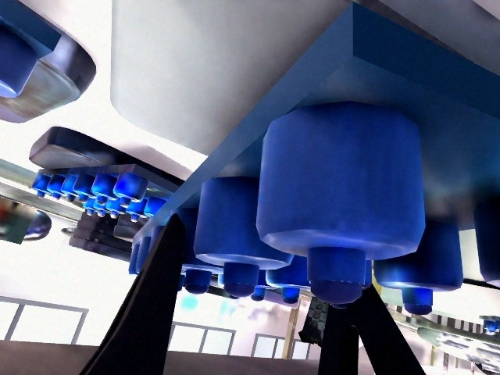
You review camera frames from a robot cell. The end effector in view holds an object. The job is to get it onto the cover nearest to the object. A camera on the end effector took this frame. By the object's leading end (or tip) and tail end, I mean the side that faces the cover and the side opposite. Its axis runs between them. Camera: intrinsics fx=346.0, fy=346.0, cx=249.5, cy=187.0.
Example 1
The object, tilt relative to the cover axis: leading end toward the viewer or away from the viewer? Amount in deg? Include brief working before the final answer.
If it were straight, the object would be seen about 78° from end-on
It's seen about 77° from end-on
Its tail end leans 78 - 77 = 1° toward the viewer, so its leading end points away from the viewer
Answer: Away, 1 degree
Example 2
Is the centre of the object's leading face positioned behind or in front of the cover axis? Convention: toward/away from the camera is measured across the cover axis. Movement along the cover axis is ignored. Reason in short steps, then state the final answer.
Leading end at (258, 219), cover at (279, 126)
Gap along the axis ≈ 31.9 mm
Pushed straight on, it lands at (280, 135)
Its miss has a component of 8.2 px away from the viewer
Scale that way ≈ 1.28 px/mm
Offset = 8.2 / 1.28 = 6.4 mm
Answer: Behind
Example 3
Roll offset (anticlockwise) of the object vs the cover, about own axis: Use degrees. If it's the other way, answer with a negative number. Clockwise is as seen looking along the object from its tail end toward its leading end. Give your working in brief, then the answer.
Across its leading end, its midline runs from (165, 200) to (334, 233)
Matched to the cover, that would run from (165, 201) to (335, 233)
So it's rolled about 1° clockwise
Answer: -1
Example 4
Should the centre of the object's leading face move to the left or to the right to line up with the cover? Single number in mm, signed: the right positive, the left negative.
-1.3
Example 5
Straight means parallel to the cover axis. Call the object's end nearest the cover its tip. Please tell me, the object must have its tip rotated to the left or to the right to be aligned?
To the right.
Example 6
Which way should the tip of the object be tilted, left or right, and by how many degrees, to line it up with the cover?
Right, 10 degrees
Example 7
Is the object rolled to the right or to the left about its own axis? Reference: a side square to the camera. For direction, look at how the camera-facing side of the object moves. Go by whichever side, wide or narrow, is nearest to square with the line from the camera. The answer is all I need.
Right
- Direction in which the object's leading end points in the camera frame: [0.09, -0.95, 0.31]
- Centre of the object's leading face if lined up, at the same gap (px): (255, 214)
